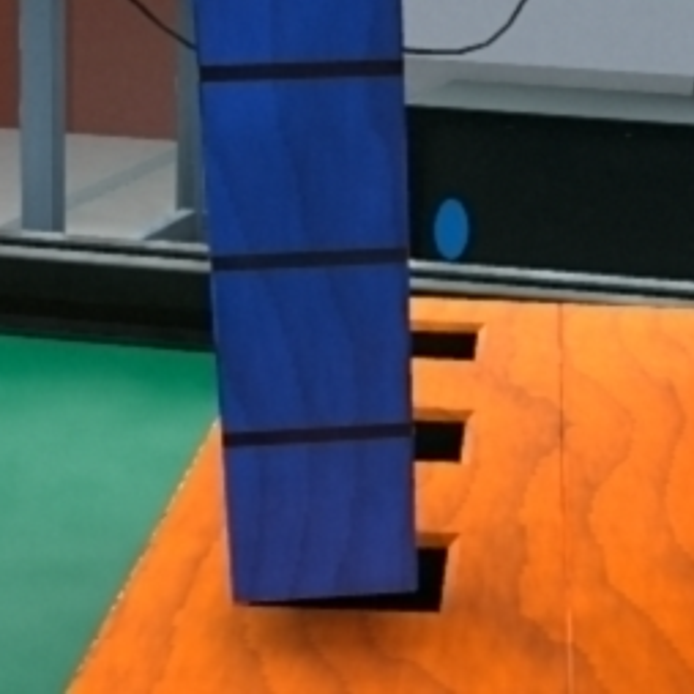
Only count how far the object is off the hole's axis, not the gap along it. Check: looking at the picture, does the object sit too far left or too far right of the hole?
Too far left
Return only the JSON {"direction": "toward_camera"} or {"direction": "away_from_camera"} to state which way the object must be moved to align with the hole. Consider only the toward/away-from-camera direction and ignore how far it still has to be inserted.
{"direction": "away_from_camera"}
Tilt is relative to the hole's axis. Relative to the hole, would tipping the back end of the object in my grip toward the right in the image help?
Yes
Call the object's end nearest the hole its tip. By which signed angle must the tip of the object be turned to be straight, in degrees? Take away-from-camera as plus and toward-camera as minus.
-10°
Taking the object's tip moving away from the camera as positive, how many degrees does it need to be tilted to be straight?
-10°
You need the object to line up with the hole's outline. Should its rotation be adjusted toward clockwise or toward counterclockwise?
It should be adjusted toward clockwise.
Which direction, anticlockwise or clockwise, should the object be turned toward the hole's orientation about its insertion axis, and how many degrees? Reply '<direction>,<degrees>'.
clockwise,7
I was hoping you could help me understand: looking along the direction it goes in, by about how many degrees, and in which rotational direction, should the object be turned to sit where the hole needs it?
7° clockwise
